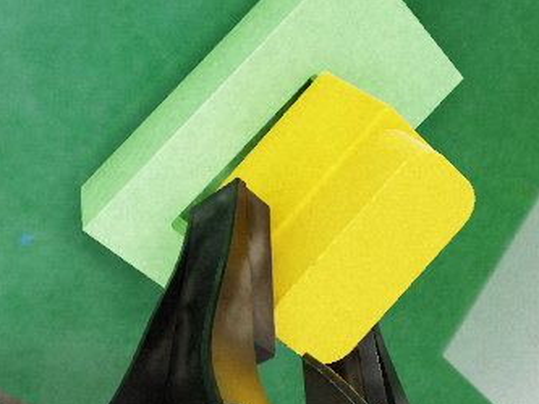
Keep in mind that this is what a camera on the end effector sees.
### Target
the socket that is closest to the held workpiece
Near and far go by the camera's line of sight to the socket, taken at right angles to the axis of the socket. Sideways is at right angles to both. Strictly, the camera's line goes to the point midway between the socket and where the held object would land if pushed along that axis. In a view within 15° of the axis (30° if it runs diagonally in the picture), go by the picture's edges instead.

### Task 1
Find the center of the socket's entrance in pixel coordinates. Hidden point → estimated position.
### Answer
[277, 180]
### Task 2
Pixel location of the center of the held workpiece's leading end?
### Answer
[290, 169]
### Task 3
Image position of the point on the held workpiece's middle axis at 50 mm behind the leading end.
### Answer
[367, 251]
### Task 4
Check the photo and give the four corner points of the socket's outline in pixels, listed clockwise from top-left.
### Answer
[314, 72], [377, 139], [242, 282], [168, 225]
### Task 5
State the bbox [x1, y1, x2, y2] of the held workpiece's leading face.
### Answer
[193, 69, 381, 262]
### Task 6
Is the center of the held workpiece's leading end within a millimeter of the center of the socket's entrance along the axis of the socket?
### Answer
yes
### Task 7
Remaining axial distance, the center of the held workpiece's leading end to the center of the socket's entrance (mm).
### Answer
0 mm
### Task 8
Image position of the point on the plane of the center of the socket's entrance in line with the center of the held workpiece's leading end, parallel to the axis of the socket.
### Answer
[290, 168]
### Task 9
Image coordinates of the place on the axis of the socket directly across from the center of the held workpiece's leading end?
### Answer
[278, 181]
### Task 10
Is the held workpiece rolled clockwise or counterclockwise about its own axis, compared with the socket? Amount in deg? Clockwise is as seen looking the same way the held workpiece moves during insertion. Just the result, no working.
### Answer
counterclockwise, 2.4°
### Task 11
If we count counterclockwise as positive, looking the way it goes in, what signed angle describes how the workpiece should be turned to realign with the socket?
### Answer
-2.4°
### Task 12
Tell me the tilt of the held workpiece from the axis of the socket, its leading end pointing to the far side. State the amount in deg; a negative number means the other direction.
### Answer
-0.2
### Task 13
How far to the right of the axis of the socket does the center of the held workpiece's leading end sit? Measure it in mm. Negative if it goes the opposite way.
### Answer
6
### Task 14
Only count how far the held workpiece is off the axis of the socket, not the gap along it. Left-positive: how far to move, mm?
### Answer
6 mm
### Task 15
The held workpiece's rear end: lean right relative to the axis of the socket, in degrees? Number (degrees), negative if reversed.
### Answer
-0.5
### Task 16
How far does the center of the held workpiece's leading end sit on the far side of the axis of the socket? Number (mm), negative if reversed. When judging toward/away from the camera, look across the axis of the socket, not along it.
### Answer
0
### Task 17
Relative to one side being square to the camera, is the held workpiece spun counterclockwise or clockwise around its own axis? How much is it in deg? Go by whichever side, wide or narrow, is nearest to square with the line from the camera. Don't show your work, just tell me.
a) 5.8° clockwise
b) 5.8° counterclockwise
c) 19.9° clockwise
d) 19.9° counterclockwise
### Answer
b
